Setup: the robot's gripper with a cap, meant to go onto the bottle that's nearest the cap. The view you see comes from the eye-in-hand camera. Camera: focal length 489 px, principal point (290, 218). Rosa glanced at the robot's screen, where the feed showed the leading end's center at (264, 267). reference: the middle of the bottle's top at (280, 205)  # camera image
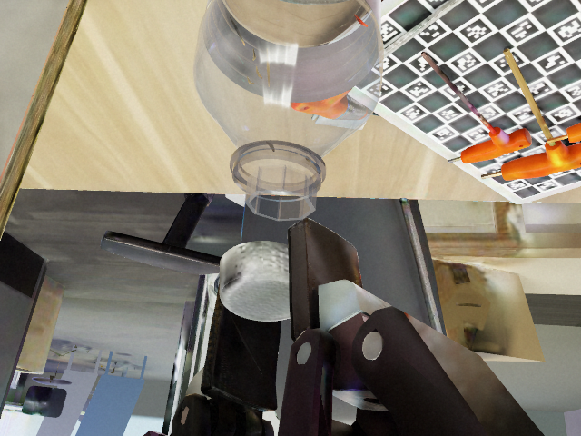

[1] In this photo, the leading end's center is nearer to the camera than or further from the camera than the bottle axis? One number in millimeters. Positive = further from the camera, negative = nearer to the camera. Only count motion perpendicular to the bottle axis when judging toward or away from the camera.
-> 5.6
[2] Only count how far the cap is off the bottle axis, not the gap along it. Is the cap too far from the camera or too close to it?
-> Too far from the camera, by 5.6 mm.
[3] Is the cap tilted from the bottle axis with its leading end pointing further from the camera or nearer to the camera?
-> Further
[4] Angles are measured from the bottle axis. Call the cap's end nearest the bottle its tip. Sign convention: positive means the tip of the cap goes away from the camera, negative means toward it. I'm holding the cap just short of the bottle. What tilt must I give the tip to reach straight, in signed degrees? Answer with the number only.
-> -15
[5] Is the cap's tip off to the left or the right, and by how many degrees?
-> The left, 4°
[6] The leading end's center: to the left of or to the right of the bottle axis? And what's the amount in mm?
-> 2.6 mm left
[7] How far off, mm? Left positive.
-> 2.6 mm
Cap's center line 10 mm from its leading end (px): (264, 296)
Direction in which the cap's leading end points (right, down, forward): [-0.01, -0.77, 0.64]
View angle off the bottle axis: 63°
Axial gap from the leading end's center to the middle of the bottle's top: 17.9 mm
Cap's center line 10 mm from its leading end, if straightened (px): (261, 300)
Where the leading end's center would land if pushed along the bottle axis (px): (270, 213)
